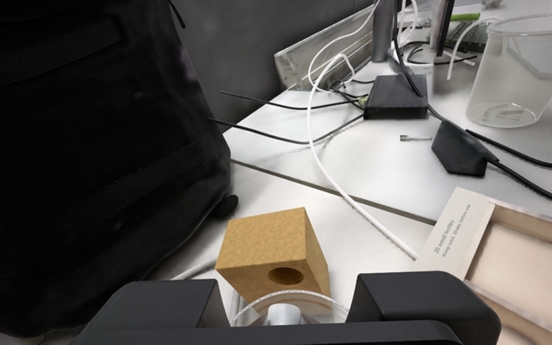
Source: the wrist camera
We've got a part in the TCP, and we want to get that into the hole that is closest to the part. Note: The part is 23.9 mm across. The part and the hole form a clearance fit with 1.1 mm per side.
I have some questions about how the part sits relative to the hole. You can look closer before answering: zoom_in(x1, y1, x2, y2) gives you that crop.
zoom_in(250, 230, 350, 330)
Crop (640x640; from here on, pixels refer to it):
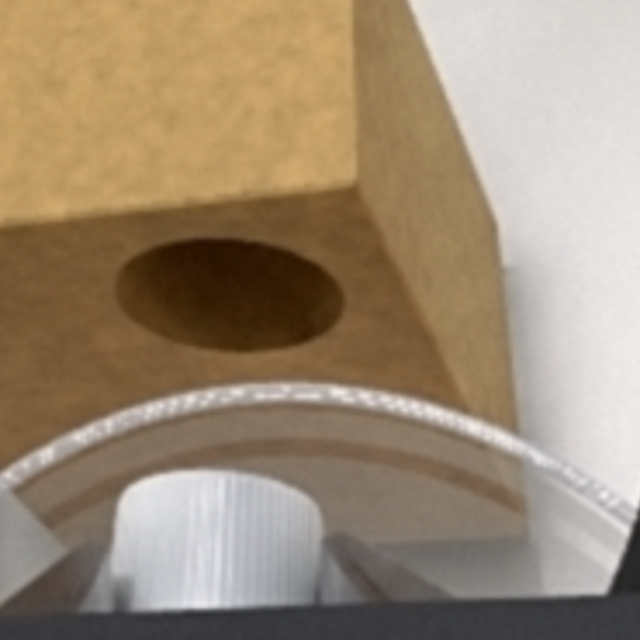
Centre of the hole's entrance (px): (228,298)
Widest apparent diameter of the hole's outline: 232 px
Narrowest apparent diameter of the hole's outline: 113 px
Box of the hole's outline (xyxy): [113, 238, 345, 352]
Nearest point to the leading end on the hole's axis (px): (219,500)
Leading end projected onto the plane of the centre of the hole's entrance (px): (229,305)
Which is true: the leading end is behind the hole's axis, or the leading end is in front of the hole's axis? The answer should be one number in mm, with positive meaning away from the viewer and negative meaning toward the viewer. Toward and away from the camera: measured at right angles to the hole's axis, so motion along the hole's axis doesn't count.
+1.8
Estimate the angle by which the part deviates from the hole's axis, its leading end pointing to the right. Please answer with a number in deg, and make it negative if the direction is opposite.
-0.4
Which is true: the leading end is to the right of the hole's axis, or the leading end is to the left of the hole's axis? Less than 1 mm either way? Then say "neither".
neither
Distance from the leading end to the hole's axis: 1.8 mm
